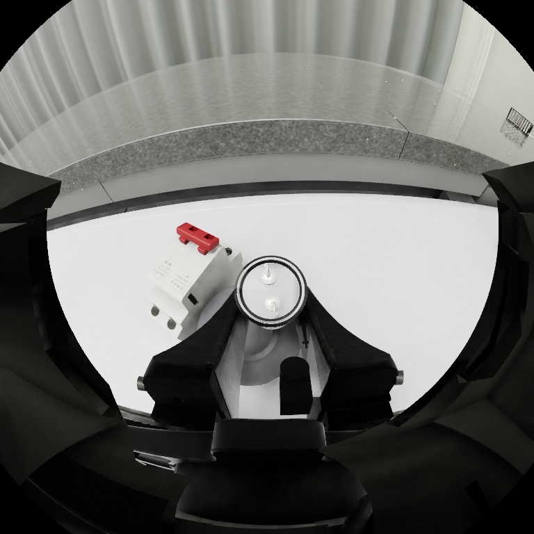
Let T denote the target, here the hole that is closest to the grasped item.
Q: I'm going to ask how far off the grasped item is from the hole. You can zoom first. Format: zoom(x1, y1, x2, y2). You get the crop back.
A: zoom(170, 190, 380, 400)
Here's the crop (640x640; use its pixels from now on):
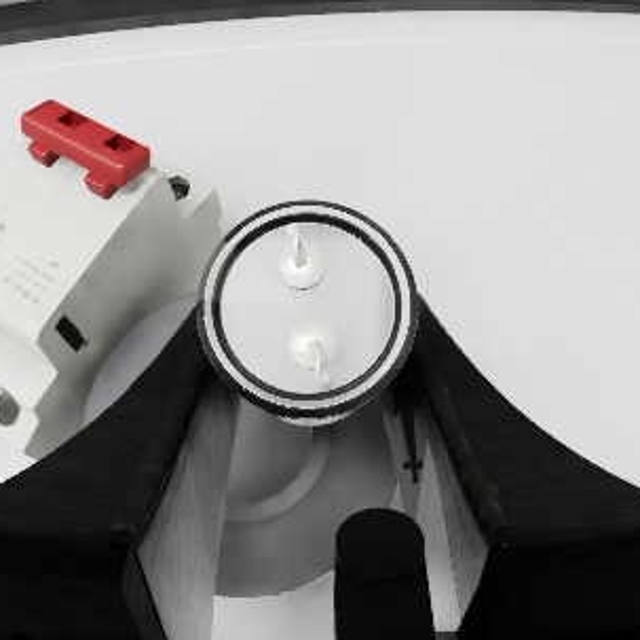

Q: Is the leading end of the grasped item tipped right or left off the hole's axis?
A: right

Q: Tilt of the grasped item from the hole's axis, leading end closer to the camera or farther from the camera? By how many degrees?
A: farther, 12 degrees

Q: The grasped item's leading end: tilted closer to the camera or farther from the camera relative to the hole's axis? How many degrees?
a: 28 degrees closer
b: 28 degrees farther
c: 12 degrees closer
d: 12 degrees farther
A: d

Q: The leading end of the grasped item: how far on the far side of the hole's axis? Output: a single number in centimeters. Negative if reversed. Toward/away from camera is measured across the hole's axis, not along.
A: 0.72
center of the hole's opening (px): (238, 431)
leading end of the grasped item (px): (310, 350)
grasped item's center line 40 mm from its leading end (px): (307, 310)
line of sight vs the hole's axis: 15 degrees
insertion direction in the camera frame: [0.04, 0.49, 0.87]
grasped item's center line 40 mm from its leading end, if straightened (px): (305, 247)
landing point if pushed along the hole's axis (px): (311, 380)
